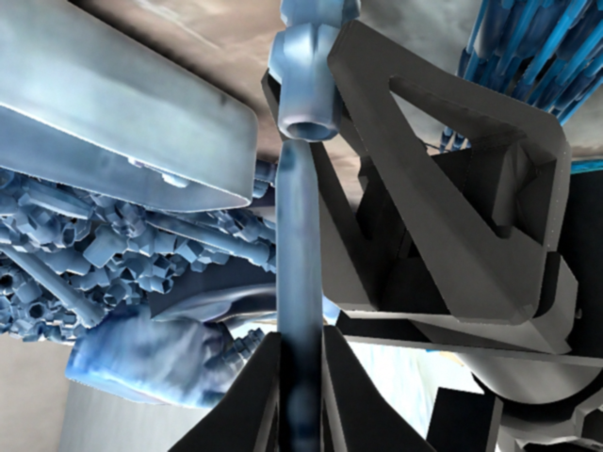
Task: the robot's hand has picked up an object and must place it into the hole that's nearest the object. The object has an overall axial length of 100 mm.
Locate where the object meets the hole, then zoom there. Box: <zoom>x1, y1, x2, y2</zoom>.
<zoom>190, 70, 400, 280</zoom>
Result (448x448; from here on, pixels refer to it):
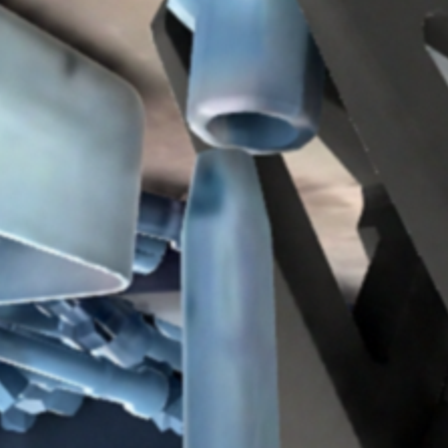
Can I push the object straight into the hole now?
Not yet. Swing the object's tail end 6° left, pivoting on its leading end. Shift the object 0.003 m right and 0.004 m toward the camera. Then guide it straight in.
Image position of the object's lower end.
(224, 158)
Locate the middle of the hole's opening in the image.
(252, 130)
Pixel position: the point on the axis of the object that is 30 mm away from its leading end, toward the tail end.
(230, 413)
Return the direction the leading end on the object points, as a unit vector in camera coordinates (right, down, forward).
[-0.03, -0.98, 0.21]
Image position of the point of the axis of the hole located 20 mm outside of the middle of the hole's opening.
(237, 301)
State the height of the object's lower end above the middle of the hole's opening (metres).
0.002 m
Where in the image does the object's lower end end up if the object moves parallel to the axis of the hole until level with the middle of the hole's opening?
(225, 140)
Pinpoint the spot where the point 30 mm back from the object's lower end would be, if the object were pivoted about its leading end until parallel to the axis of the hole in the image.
(200, 413)
